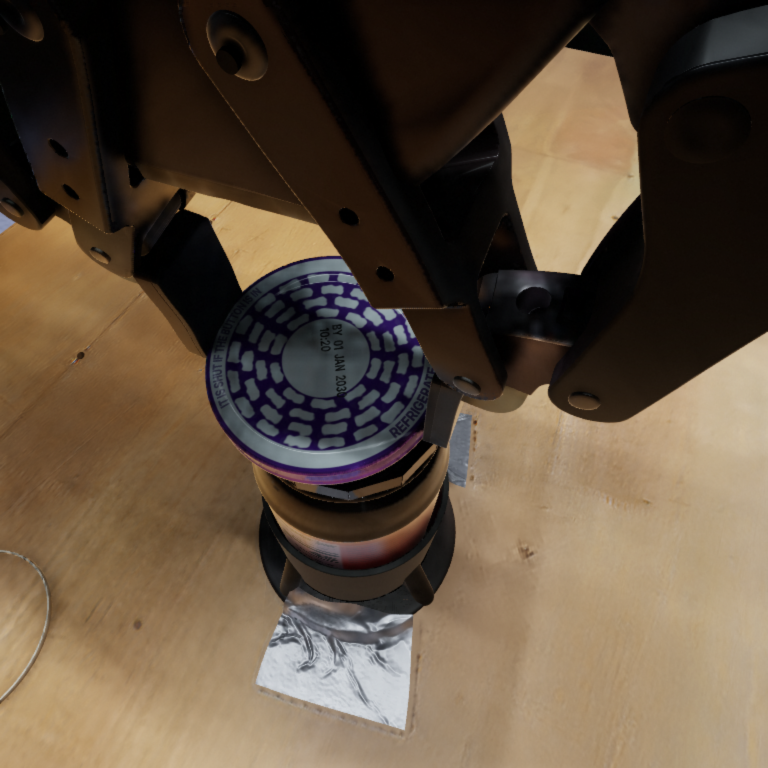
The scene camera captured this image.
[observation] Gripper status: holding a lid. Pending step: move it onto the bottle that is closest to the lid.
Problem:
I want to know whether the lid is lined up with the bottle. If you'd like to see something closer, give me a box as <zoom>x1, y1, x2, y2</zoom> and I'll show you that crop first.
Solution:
<zoom>90, 180, 460, 550</zoom>
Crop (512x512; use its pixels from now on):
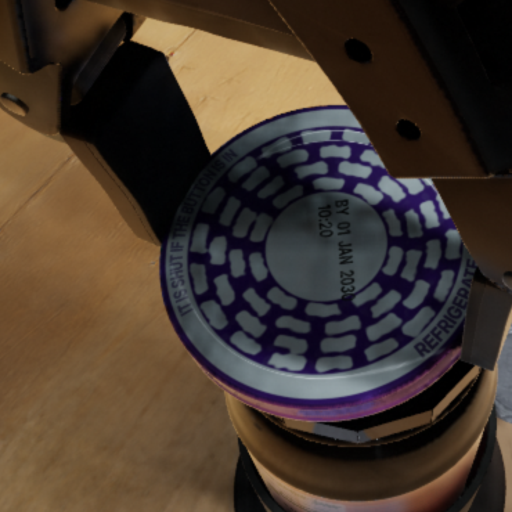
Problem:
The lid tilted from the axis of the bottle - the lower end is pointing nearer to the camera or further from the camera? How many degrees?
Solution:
9° further
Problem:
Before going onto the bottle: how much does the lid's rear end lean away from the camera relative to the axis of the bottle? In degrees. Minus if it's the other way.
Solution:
-9
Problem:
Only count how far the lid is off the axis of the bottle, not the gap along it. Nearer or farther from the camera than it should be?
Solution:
farther
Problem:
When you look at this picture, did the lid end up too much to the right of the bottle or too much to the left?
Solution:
left
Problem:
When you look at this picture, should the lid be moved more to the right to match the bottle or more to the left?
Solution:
right
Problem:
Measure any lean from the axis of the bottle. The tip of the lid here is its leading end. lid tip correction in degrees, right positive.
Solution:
-6
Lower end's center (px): (331, 259)
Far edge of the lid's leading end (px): (315, 127)
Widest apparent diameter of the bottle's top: 270 px
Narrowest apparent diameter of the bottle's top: 232 px
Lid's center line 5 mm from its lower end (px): (327, 249)
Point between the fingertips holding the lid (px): (332, 272)
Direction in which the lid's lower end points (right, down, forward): [0.06, 0.39, 0.92]
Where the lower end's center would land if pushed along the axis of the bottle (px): (336, 292)
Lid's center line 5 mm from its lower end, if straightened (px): (329, 245)
